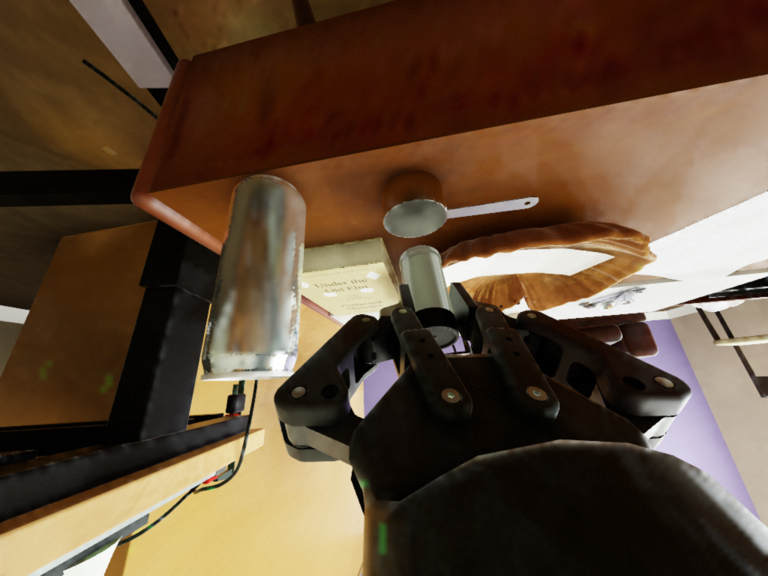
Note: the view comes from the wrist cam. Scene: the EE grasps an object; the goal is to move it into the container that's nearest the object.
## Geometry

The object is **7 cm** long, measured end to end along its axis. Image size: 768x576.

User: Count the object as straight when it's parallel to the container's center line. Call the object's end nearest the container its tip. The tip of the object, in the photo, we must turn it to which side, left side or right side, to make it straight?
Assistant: right
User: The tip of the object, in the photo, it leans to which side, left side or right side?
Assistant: left
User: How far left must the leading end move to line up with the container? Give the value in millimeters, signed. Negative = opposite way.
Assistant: 0
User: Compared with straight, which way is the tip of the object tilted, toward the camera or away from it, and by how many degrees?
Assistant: Away from the camera, 20°
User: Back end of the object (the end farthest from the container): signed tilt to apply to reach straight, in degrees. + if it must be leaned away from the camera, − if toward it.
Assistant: 20°
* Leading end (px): (419, 261)
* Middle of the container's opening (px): (415, 220)
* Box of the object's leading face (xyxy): [399, 245, 440, 275]
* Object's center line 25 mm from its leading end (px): (423, 284)
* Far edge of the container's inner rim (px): (416, 236)
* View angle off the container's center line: 56 deg
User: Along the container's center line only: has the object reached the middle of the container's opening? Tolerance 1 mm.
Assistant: No
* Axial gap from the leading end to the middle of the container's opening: 38 mm
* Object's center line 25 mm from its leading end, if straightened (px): (423, 290)
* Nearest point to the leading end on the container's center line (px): (419, 261)
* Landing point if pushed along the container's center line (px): (415, 220)
